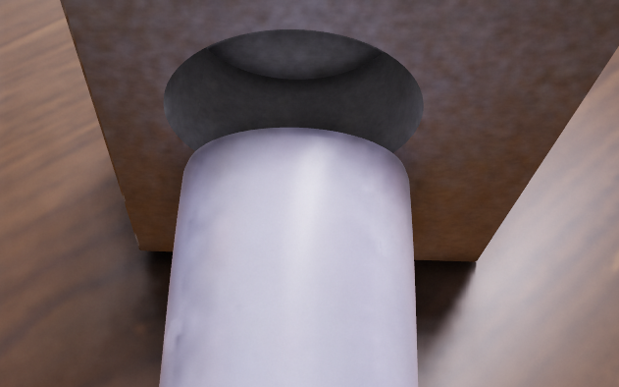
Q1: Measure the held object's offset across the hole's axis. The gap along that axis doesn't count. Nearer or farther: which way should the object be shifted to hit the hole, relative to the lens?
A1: Nearer

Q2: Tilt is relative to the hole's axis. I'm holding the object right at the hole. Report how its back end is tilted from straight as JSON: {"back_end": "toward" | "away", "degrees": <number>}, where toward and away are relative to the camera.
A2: {"back_end": "away", "degrees": 7}

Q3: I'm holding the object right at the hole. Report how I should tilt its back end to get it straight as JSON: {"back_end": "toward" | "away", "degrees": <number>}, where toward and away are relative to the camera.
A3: {"back_end": "toward", "degrees": 7}
